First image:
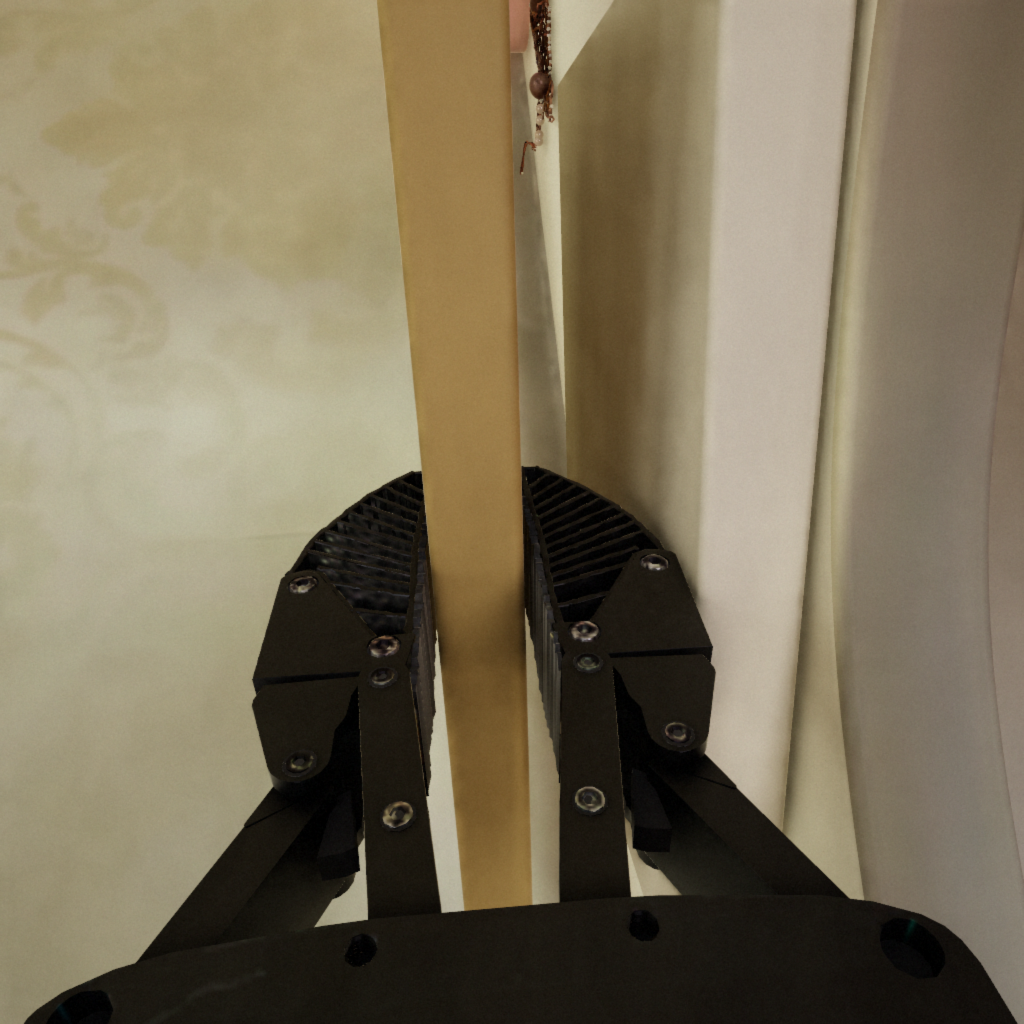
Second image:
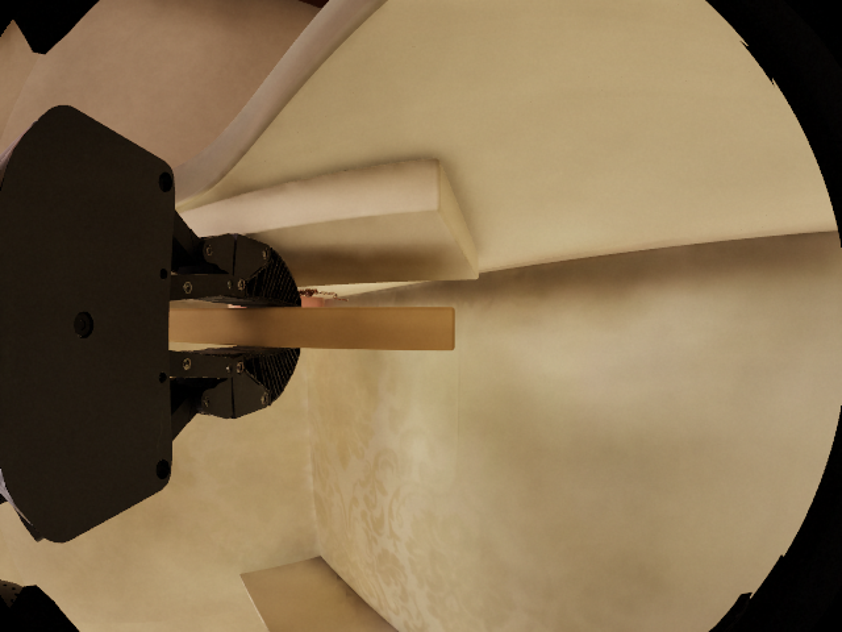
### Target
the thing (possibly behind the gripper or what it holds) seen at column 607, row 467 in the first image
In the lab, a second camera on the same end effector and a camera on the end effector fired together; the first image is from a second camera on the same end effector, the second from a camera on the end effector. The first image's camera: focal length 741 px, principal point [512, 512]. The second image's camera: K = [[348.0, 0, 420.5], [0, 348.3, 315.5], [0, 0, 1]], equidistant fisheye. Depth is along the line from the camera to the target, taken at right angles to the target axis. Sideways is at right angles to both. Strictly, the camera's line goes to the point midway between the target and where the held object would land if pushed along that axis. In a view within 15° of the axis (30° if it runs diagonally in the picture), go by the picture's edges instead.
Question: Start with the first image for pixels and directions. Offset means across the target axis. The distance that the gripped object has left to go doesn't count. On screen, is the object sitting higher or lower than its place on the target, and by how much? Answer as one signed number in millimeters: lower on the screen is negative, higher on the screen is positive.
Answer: +10 mm
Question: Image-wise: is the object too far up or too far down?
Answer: Too far up
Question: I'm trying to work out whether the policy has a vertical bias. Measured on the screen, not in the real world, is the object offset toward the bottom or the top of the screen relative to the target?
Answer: Top
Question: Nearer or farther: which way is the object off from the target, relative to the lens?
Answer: Farther
